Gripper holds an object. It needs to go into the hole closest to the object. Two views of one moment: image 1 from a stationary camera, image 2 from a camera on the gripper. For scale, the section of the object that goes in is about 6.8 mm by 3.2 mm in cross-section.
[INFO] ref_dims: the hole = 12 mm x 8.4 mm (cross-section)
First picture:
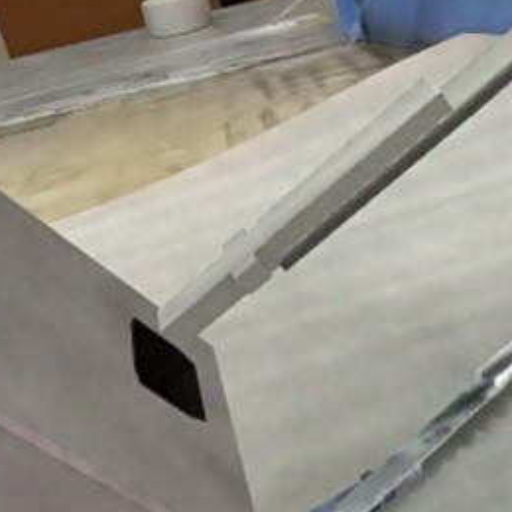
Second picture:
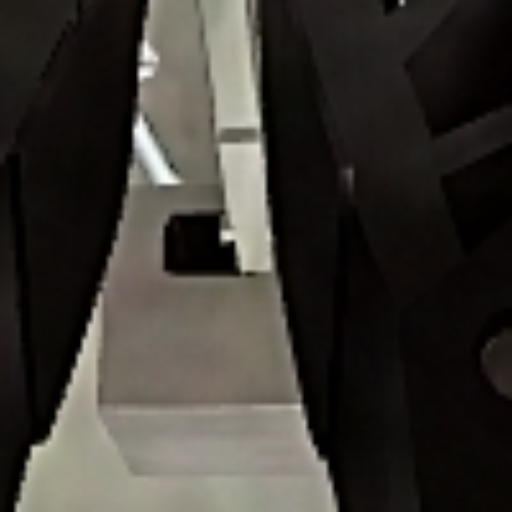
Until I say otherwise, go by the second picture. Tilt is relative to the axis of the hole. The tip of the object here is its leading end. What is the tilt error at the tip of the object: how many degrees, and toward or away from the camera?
6° toward the camera
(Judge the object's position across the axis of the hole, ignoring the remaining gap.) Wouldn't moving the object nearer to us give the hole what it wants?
No
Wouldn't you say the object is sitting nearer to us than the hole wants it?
Yes
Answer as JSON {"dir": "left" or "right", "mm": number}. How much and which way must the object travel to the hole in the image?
{"dir": "left", "mm": 4.6}
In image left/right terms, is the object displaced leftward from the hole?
No
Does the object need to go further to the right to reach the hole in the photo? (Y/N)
N
